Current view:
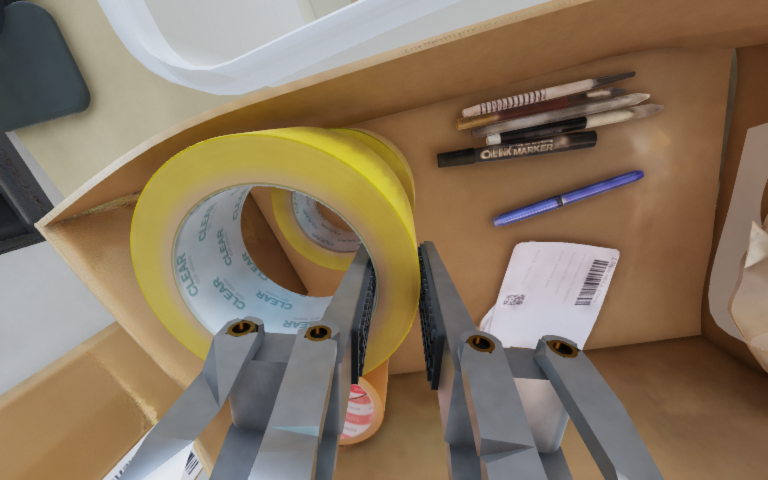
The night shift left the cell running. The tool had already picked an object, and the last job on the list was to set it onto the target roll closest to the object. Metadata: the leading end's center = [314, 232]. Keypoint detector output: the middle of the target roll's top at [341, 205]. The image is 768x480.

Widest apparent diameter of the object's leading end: 204 px
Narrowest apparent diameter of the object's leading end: 179 px
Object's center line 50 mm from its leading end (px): [285, 273]
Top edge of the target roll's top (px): [337, 127]
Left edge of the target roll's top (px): [271, 203]
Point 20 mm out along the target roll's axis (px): [335, 211]
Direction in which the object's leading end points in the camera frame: [0.05, -0.39, 0.92]
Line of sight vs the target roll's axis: 19 deg

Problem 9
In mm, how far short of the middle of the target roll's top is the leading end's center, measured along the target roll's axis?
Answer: Hard to tell at this size: probably 69 to 95 mm. A closer look would settle it.
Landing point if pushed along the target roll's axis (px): [342, 204]

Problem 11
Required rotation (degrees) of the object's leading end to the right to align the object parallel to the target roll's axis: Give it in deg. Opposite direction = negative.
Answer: 3

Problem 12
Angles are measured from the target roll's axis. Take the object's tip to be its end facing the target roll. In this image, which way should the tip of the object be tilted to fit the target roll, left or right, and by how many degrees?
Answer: Right, 3 degrees

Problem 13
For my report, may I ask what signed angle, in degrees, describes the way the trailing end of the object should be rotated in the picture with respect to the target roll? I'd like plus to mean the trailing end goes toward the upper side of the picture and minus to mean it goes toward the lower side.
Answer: +3°

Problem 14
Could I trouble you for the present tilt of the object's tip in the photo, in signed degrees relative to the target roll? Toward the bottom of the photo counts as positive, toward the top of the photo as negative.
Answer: -3°
